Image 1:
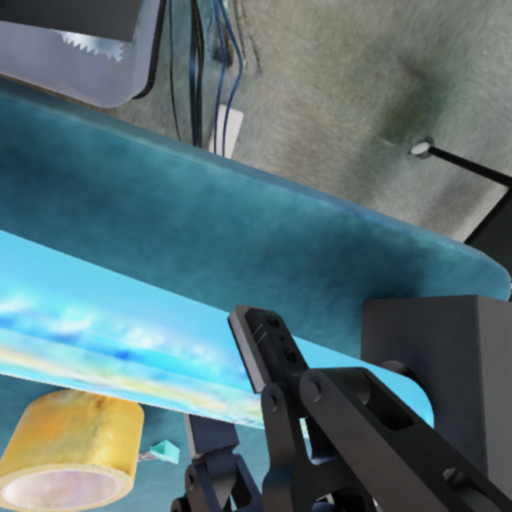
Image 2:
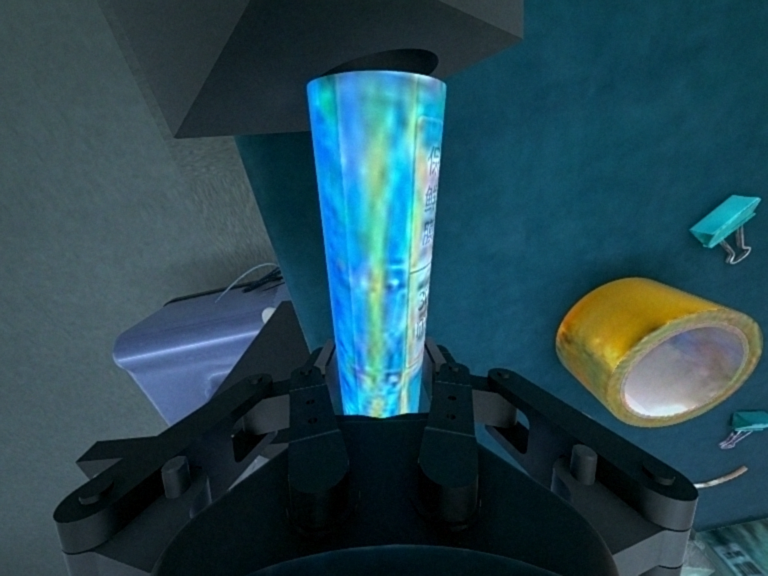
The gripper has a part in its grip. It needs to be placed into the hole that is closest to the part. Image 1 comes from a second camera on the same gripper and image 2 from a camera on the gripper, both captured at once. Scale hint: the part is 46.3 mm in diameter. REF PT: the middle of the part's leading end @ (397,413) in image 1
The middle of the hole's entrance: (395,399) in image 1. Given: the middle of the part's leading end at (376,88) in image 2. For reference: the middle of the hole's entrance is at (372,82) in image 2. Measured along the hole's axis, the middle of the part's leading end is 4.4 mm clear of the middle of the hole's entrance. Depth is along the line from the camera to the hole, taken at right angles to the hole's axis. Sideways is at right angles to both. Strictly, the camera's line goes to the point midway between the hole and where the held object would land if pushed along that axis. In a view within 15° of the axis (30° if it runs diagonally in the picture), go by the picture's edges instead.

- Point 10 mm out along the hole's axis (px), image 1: (383,398)
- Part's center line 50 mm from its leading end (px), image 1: (338,396)
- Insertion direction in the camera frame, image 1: [0.93, 0.20, 0.32]
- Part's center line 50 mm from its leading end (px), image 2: (378,233)
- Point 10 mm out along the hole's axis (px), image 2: (378,113)
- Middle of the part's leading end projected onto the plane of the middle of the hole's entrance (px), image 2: (374,72)
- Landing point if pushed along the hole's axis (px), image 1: (402,413)
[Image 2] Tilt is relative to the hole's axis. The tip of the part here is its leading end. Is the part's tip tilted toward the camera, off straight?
Yes.
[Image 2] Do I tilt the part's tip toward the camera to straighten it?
No.
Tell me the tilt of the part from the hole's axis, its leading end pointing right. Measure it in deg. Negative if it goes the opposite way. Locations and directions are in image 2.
12
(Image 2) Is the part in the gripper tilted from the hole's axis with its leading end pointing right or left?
Right
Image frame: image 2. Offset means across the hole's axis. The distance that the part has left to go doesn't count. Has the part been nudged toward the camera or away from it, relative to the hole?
Toward it
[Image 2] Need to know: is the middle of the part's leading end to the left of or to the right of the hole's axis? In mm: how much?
Right, 1.1 mm
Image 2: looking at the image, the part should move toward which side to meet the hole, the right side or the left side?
the left side
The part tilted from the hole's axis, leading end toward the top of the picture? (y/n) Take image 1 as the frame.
No
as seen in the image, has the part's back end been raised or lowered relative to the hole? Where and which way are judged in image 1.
it's been raised.
